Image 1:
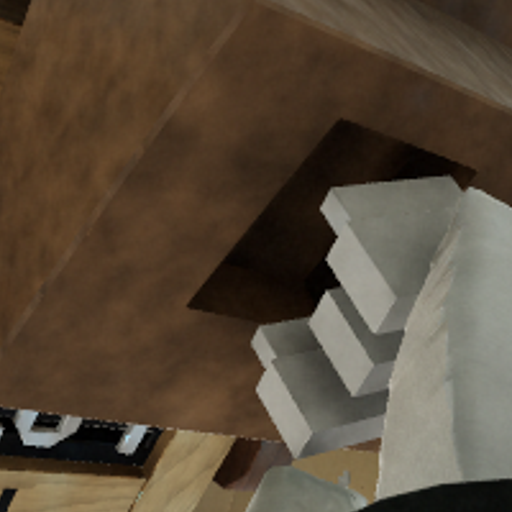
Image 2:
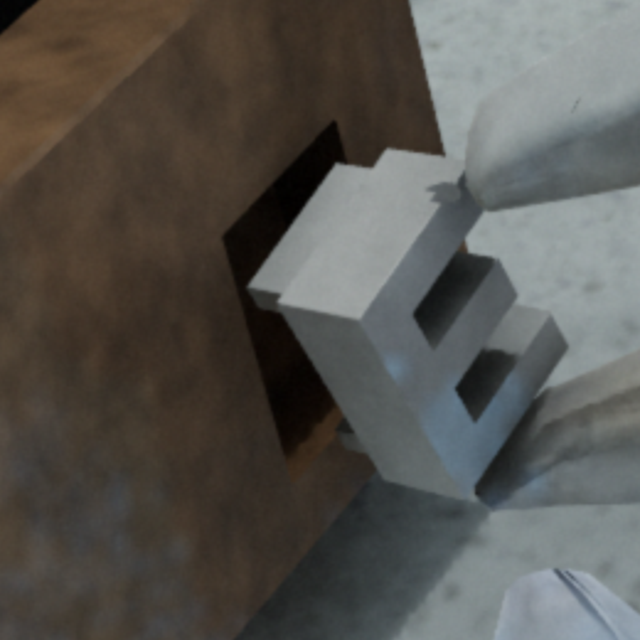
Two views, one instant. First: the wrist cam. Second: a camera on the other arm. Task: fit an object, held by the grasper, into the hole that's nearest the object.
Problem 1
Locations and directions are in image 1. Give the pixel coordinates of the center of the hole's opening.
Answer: (332, 238)

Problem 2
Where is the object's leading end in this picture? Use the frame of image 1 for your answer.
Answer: (347, 260)

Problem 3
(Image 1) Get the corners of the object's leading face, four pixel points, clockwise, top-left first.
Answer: (329, 186), (451, 173), (362, 321), (249, 343)

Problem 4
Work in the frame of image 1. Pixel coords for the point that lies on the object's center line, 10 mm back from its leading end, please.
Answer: (388, 322)

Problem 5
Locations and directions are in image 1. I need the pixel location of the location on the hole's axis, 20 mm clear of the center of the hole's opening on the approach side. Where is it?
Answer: (396, 363)

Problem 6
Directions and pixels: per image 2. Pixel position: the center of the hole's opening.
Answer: (313, 302)

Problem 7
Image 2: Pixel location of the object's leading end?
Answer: (340, 308)

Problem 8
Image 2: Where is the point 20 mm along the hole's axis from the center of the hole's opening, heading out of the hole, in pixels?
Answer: (479, 315)

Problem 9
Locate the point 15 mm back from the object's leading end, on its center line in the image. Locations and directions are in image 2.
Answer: (453, 331)

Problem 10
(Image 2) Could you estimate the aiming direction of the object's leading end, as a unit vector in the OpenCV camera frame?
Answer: [-0.61, -0.23, 0.76]

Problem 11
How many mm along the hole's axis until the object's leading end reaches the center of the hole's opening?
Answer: 4 mm

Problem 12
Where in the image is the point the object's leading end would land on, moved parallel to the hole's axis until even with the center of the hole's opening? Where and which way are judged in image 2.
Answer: (311, 306)

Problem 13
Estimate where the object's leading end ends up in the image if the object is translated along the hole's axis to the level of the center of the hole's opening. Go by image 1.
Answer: (336, 239)

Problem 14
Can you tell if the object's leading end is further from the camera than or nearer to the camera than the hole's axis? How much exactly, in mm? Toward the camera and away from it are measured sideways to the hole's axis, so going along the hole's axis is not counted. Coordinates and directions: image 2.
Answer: 0 mm

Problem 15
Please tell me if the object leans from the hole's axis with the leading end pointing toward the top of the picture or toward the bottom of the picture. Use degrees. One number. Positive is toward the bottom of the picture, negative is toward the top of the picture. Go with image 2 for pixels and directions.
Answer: -6

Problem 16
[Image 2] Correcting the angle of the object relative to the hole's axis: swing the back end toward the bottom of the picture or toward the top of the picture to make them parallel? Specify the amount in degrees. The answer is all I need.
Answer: Up, 6°

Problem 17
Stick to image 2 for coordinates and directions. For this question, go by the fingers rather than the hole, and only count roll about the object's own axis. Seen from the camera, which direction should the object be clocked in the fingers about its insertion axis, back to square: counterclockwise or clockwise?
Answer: clockwise

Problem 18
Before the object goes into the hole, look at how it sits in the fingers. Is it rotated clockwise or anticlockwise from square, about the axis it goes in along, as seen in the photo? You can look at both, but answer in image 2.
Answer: It's rotated anticlockwise from square.

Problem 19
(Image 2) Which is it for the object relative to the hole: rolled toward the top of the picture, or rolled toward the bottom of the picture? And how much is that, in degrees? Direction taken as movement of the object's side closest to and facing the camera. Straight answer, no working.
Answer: Down, 17°

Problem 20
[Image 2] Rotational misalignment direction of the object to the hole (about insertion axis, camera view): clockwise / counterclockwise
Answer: counterclockwise

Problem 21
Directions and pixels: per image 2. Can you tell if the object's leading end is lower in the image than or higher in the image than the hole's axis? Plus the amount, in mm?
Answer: 0 mm

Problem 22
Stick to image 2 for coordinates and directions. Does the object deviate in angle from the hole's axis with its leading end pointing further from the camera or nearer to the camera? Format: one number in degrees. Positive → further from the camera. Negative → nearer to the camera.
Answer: 7

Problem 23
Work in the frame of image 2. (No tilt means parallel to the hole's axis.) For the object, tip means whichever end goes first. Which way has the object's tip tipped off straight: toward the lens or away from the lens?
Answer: Away from the lens, by 7°.

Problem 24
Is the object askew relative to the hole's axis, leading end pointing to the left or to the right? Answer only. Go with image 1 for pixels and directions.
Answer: Left

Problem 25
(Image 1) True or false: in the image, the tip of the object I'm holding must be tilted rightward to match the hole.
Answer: True
